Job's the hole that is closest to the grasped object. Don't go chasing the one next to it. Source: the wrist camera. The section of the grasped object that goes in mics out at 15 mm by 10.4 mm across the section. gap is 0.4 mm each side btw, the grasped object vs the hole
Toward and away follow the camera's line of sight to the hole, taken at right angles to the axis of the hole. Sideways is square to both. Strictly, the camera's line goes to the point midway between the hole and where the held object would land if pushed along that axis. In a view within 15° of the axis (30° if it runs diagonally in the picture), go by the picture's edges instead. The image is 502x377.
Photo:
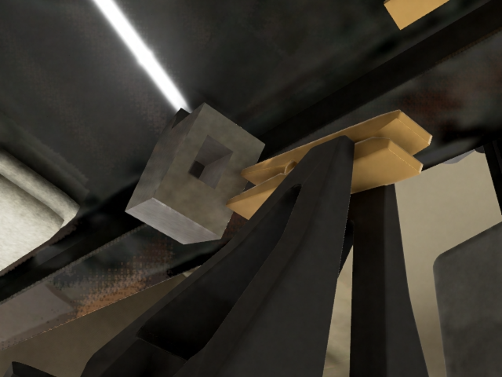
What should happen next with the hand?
Shift the grasped object 15 mm toward the top of the picture and 8 mm toward the viewer. Then push it straight in.
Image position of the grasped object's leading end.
(245, 194)
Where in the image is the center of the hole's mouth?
(211, 161)
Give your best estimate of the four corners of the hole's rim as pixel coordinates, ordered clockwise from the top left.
(207, 134), (233, 151), (214, 189), (187, 172)
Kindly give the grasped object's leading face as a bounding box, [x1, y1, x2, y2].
[225, 169, 265, 220]
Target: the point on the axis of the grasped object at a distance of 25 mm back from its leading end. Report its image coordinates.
(281, 183)
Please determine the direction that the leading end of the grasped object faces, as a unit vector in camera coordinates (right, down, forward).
[-0.45, 0.15, 0.88]
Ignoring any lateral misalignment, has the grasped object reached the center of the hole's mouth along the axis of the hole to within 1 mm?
Yes
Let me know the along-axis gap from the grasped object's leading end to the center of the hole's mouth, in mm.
0
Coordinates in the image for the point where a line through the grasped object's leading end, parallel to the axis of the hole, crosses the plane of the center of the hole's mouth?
(245, 195)
